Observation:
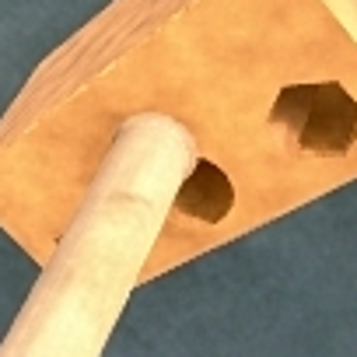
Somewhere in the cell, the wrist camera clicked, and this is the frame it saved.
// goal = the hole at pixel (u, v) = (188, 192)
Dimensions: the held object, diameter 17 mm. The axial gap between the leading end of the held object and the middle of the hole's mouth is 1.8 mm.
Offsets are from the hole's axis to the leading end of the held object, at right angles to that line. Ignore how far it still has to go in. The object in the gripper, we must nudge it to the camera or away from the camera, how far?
Away from the camera, 7.4 mm.

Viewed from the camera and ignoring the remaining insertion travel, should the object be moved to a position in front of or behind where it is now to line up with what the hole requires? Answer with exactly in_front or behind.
behind

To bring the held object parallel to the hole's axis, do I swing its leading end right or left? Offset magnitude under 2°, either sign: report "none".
none

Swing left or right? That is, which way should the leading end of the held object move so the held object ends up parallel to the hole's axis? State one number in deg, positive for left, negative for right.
0

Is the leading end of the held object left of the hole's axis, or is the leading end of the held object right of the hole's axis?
Left

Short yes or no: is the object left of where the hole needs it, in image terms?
Yes

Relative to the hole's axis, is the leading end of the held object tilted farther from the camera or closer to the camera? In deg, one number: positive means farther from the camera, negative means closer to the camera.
0
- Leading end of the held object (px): [153, 150]
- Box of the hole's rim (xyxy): [145, 155, 234, 227]
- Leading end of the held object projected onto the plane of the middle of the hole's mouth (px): [156, 145]
